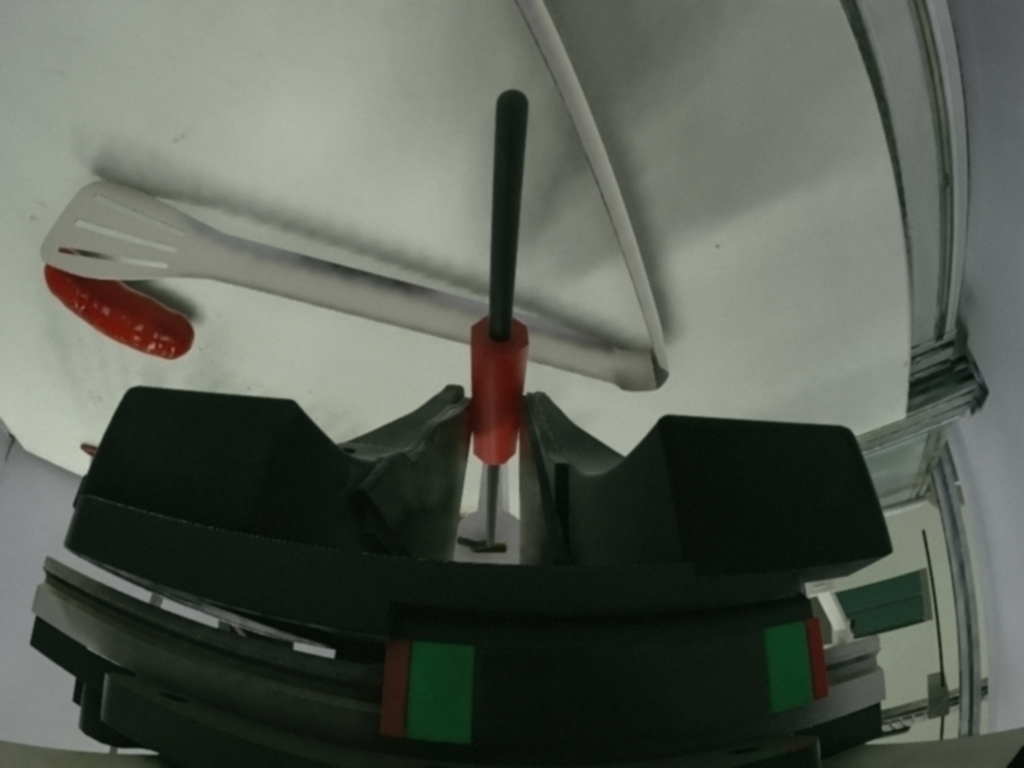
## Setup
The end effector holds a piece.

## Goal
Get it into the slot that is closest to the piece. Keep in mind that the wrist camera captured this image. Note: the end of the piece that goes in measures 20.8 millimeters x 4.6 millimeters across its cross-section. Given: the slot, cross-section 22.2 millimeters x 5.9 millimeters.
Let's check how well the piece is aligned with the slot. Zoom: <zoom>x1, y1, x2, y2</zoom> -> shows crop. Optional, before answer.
<zoom>390, 460, 530, 600</zoom>
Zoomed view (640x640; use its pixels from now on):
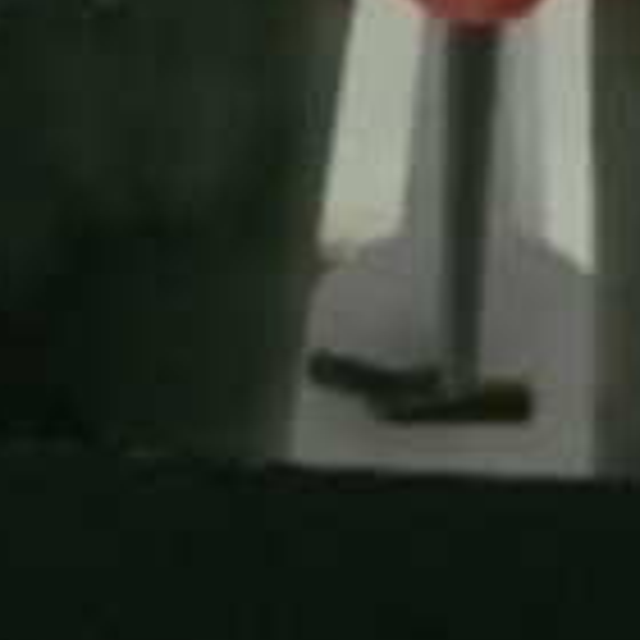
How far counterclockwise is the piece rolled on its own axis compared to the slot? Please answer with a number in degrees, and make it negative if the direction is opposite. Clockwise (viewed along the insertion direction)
5
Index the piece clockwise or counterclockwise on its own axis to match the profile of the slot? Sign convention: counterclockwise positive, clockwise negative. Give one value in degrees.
-5
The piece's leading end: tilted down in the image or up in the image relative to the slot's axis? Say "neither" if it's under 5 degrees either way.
Down
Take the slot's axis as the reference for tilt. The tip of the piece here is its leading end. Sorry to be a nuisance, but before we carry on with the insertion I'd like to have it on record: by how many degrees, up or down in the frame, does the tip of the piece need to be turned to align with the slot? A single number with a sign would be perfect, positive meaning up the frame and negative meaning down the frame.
+8°
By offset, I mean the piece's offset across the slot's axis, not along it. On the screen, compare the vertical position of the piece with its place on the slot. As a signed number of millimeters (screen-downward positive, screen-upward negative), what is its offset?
+2.0 mm
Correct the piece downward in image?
No
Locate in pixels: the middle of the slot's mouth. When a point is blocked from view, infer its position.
(448, 402)
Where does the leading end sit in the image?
(395, 397)
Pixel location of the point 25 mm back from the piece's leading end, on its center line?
(392, 330)
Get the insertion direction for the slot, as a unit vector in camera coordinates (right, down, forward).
[0.20, 0.50, 0.84]
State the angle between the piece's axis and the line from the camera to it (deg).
18
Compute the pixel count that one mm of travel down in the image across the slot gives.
7.3
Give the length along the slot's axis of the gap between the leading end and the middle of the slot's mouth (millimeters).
15.3
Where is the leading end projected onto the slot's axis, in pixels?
(418, 381)
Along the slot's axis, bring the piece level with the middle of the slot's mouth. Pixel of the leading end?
(427, 417)
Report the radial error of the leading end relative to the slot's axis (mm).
3.5
